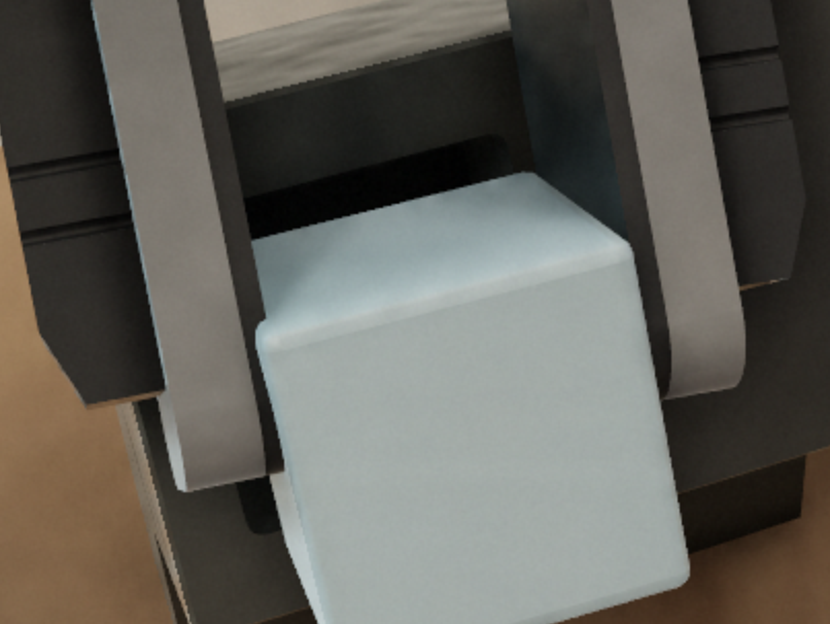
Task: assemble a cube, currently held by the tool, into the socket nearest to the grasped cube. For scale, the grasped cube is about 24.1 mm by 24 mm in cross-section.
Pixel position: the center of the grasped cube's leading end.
(409, 361)
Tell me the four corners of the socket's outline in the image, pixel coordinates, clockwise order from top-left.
(168, 218), (504, 129), (566, 444), (250, 539)
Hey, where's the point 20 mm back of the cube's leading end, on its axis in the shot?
(472, 446)
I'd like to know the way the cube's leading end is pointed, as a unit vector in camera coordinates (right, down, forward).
[-0.23, -0.26, 0.94]
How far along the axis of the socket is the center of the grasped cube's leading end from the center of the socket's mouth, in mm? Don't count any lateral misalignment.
8.0 mm
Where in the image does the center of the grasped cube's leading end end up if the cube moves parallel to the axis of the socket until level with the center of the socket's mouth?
(384, 331)
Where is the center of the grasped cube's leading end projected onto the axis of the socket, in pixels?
(401, 366)
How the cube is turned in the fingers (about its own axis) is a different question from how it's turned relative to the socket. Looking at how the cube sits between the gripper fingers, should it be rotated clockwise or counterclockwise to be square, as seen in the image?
Clockwise
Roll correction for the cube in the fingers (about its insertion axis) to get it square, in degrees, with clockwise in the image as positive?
4.8°
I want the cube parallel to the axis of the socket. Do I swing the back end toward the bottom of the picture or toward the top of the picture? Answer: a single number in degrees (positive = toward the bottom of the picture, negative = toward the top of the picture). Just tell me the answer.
0.9
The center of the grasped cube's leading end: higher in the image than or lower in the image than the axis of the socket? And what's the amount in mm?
Higher, 0.3 mm
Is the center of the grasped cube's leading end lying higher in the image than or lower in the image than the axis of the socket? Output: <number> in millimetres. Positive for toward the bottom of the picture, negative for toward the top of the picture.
-0.3
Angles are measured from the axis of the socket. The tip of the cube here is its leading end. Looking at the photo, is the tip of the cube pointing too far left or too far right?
It's pointing too far right.
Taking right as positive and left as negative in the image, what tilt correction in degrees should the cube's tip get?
-2.9°
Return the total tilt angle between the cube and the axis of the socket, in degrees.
3.0°
